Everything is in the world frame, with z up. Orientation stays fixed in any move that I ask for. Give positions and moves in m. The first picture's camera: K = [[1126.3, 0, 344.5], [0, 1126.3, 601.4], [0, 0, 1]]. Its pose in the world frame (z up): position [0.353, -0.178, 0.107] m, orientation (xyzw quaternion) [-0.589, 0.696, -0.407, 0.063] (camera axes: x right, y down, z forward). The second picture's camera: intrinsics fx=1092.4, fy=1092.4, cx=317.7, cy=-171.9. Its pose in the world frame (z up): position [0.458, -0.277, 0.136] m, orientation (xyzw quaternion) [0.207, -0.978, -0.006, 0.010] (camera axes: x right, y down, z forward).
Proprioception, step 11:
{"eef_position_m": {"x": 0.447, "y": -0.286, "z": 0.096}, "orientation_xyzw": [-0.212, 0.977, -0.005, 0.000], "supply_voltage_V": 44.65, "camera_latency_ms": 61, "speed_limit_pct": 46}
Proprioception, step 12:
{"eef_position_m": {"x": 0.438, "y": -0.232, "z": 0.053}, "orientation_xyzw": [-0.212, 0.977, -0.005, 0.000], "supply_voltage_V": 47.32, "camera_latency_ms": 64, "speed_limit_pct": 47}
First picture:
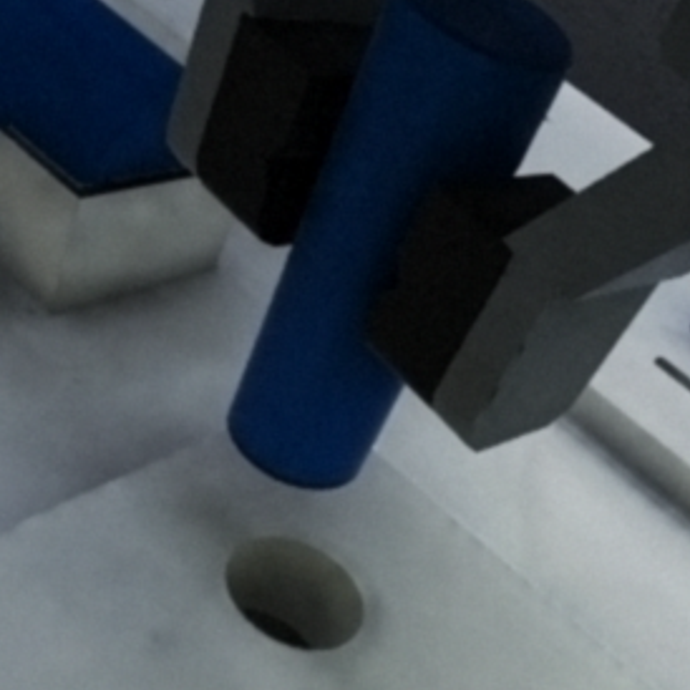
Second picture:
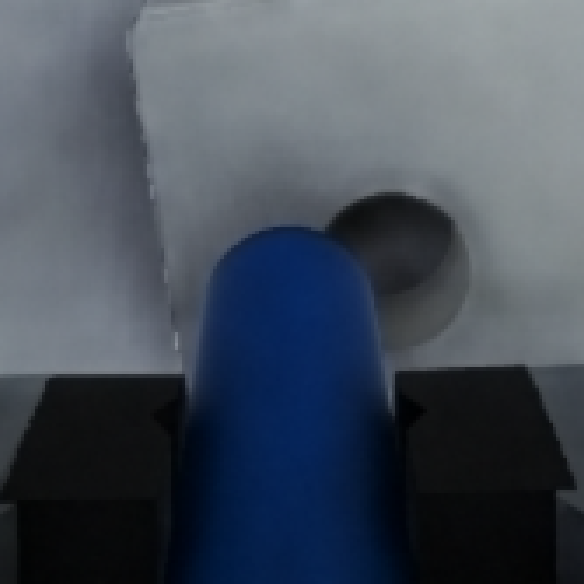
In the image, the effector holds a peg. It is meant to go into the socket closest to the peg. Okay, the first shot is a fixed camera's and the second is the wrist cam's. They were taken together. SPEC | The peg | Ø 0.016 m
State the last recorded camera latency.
64 ms
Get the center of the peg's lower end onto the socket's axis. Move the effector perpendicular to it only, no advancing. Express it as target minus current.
{"x": -0.011, "y": -0.002, "z": 0.000}
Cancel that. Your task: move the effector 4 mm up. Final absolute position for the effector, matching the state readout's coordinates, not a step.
{"x": 0.438, "y": -0.232, "z": 0.057}
